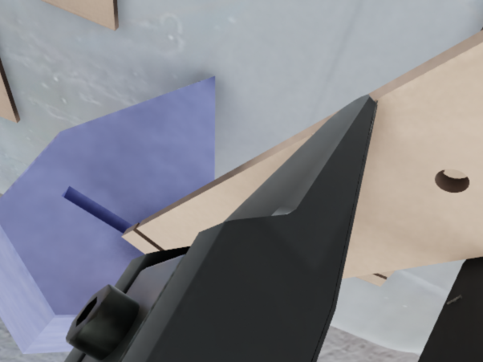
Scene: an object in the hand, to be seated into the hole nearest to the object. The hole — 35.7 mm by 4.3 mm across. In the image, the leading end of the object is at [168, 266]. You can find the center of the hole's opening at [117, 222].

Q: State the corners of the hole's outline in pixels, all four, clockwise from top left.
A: [69, 185], [167, 247], [162, 257], [61, 195]
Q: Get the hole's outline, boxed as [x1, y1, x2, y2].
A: [61, 185, 167, 257]
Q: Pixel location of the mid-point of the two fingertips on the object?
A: [427, 181]
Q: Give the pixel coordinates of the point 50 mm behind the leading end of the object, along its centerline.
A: [258, 237]
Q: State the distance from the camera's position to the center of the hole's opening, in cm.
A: 15.7 cm
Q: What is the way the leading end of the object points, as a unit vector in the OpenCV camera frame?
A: [-0.61, 0.19, 0.77]
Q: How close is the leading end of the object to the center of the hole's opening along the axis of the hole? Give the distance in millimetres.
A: 6.0 mm
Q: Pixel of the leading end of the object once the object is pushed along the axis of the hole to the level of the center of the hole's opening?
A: [162, 271]
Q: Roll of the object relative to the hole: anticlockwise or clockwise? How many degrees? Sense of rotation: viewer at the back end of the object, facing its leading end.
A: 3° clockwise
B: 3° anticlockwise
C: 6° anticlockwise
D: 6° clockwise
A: A
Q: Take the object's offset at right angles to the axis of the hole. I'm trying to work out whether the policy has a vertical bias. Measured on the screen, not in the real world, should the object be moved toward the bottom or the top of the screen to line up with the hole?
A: Top
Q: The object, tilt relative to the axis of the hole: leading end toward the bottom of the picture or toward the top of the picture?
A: up
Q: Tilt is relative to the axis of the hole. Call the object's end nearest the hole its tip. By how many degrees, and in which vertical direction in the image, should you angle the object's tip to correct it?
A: 9° down
